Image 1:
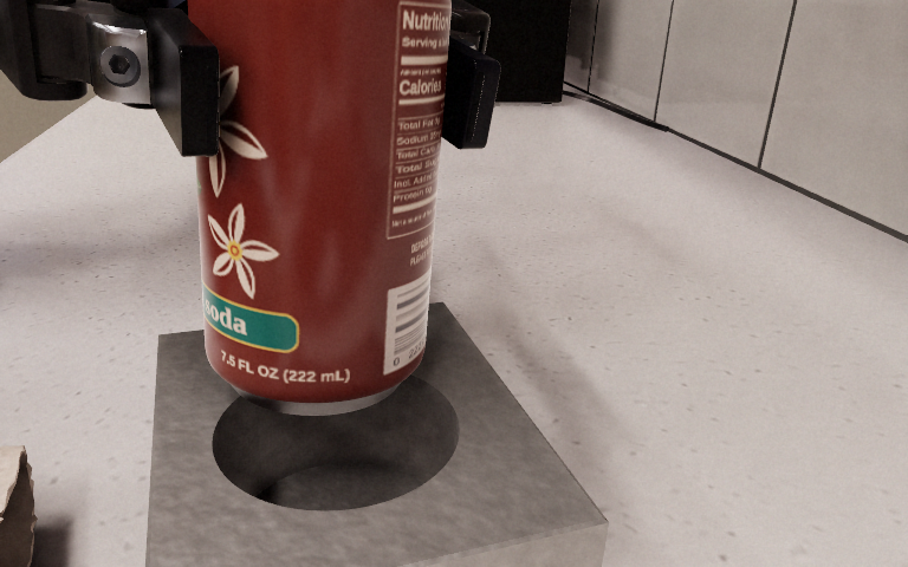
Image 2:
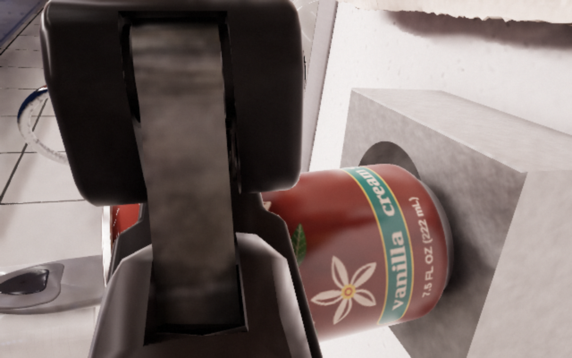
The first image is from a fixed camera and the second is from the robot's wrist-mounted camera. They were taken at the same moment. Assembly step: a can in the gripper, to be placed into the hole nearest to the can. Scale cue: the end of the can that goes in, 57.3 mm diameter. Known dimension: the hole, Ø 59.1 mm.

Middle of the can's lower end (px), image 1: (317, 370)
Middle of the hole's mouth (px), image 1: (339, 425)
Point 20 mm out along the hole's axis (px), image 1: (336, 354)
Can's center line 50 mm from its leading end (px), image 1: (320, 192)
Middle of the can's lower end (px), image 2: (412, 236)
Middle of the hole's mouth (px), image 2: (384, 209)
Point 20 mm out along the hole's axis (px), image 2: (342, 213)
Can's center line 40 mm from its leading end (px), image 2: (315, 253)
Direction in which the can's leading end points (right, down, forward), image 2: [0.94, -0.10, 0.31]
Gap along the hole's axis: 1.7 mm
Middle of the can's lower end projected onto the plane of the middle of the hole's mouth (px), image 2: (416, 236)
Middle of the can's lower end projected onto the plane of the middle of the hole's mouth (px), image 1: (318, 376)

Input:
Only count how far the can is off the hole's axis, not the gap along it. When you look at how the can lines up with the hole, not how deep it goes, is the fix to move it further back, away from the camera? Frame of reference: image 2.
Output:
Yes

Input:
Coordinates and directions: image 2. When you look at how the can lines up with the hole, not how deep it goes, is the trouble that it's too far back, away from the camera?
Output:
No

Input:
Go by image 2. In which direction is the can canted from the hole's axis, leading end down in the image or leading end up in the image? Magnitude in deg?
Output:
Up, 3.7°

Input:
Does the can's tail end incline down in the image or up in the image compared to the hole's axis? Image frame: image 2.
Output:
Down

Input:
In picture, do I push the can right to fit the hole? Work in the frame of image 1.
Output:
Yes

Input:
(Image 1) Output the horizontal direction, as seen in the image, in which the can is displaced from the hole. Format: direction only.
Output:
left
